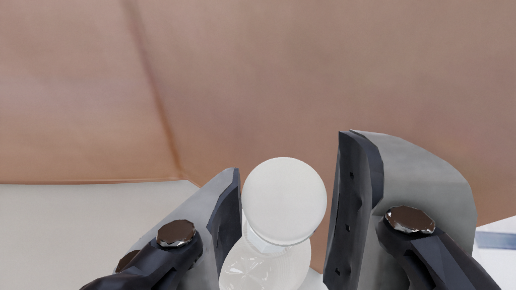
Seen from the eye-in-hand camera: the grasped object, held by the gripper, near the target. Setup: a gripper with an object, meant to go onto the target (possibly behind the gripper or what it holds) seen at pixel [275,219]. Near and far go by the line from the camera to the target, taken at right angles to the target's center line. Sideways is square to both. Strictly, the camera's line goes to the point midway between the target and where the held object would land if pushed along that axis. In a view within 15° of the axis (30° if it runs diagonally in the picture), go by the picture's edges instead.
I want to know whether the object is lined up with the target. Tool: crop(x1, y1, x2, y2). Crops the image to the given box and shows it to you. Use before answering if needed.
crop(190, 160, 320, 290)
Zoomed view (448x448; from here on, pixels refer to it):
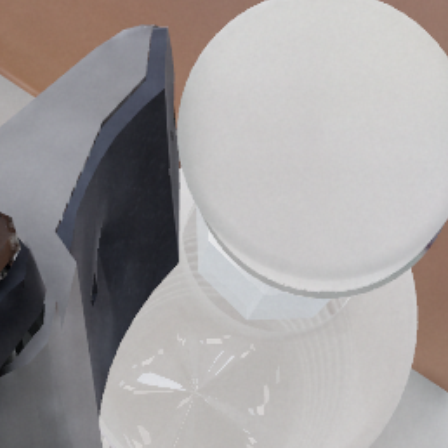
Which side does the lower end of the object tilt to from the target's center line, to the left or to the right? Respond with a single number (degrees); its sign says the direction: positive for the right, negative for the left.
6
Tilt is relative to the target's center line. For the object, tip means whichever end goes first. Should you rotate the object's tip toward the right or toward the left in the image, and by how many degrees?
Toward the left, 6°
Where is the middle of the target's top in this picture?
[293, 204]
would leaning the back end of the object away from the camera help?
yes
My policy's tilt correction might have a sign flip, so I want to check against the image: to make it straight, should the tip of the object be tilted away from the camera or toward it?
The tip should be tilted toward the camera.
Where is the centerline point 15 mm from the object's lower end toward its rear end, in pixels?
[321, 132]
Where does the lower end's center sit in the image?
[321, 159]
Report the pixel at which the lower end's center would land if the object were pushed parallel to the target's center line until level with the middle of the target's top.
[295, 204]
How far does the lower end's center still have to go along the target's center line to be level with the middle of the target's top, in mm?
19.2 mm
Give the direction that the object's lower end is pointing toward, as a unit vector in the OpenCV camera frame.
[0.09, 0.41, 0.91]
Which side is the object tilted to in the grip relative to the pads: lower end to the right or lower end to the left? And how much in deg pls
0 degrees
